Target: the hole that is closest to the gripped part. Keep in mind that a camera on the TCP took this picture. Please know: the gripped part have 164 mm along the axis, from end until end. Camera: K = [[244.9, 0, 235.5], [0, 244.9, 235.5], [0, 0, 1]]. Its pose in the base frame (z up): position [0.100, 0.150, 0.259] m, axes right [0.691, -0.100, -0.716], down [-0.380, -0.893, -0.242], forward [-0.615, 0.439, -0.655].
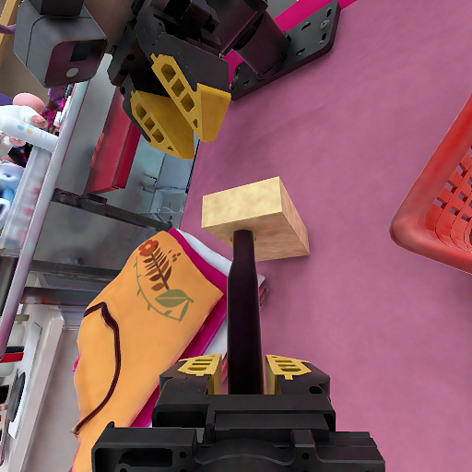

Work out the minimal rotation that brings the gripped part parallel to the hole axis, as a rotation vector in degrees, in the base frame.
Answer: [1, 0, 1]
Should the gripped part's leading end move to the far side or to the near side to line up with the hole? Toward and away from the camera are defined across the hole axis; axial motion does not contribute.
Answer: Far side
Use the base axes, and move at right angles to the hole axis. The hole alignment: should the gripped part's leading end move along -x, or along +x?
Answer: -x
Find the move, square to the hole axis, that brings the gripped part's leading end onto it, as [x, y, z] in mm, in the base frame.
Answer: [-11.8, 1.5, -11.9]
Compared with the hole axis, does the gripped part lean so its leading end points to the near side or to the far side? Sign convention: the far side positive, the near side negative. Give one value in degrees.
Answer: 0
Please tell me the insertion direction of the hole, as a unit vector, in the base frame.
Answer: [0.13, 0.99, 0.00]
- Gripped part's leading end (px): (243,232)
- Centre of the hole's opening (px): (242,239)
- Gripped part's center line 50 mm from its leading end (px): (243,294)
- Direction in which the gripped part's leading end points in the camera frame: [0.01, -0.94, 0.35]
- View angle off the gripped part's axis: 69°
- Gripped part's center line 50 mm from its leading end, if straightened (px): (244,294)
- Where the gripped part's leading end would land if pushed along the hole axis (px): (243,232)
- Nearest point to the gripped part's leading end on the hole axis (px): (242,239)
